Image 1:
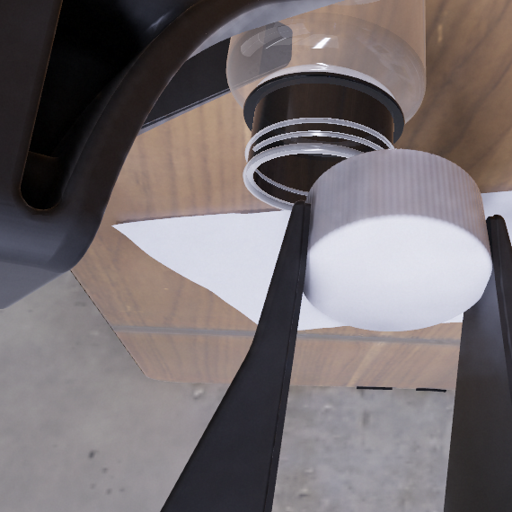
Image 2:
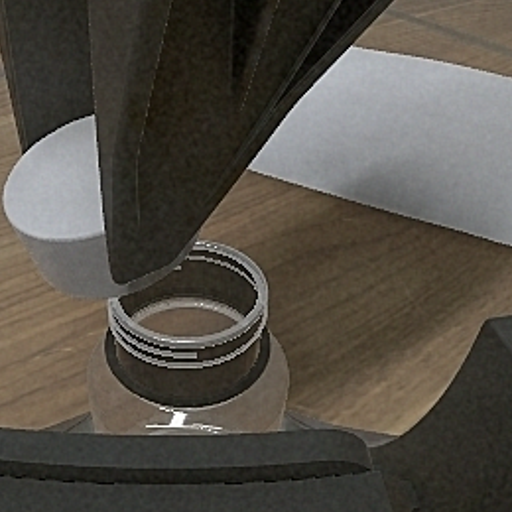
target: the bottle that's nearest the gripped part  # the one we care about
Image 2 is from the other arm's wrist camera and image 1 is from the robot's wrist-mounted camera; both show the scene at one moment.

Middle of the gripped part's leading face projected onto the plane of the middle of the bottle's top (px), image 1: [392, 178]
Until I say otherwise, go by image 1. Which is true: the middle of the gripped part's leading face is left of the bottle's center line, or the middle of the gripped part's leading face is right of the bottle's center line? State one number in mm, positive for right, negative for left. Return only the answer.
15.4
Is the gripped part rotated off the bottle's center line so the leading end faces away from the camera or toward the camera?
Away
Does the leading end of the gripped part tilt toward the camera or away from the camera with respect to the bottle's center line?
Away
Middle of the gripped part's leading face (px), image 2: [117, 234]
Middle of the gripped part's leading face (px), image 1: [391, 208]
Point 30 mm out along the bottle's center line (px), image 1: [308, 322]
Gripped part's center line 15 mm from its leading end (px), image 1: [393, 266]
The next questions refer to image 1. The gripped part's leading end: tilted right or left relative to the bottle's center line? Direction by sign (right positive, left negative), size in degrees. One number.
-1
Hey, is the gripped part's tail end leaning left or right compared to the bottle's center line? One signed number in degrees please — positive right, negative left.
1
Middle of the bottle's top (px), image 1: [319, 187]
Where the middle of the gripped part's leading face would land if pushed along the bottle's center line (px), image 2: [119, 260]
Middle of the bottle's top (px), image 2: [187, 285]
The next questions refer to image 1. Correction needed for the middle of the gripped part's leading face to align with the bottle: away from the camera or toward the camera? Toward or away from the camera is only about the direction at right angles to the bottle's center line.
Away
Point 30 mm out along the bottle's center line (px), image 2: [186, 158]
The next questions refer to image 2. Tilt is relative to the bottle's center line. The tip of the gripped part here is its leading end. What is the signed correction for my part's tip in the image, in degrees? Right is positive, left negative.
-14°
